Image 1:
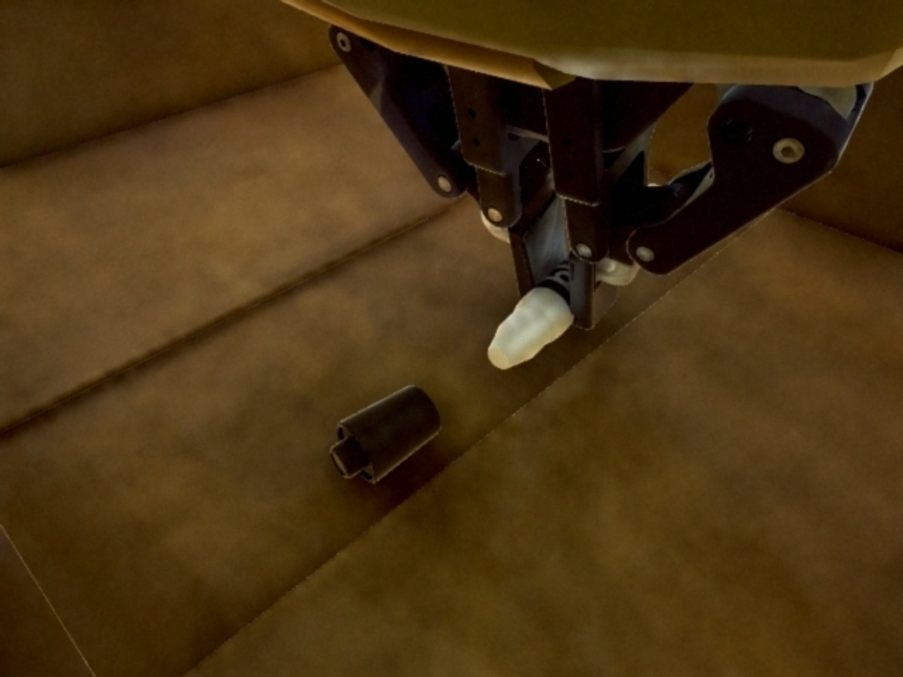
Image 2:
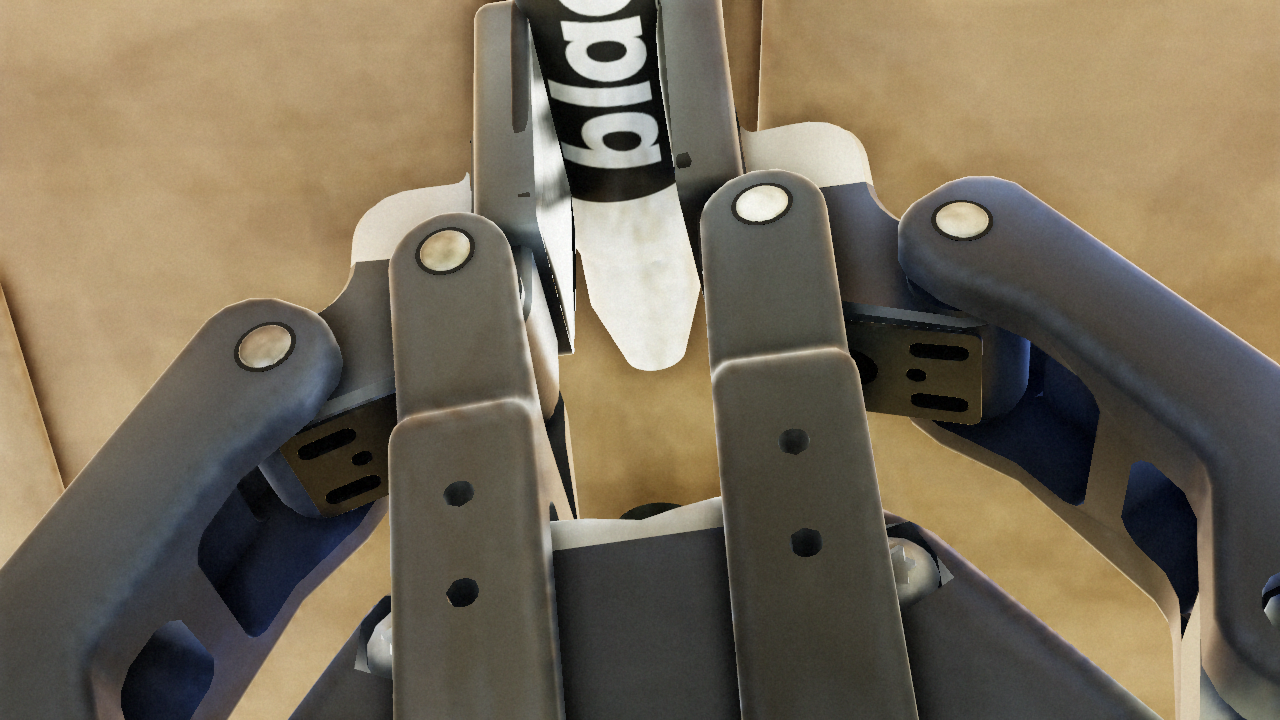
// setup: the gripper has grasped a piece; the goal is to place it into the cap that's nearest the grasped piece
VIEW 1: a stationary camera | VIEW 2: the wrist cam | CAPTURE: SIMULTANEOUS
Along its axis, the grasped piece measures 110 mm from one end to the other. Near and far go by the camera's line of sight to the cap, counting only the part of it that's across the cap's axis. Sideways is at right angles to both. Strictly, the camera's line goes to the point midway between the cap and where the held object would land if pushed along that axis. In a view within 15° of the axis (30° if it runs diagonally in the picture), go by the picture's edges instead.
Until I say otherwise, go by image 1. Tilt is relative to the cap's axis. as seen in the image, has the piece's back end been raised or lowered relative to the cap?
it's been raised.

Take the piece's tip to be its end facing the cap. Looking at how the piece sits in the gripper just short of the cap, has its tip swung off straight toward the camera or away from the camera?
Its tip has swung 5.1° toward the camera.

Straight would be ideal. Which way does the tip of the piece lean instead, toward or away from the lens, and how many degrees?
Toward the lens, 5.1°

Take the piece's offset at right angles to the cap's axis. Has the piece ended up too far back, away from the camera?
Yes
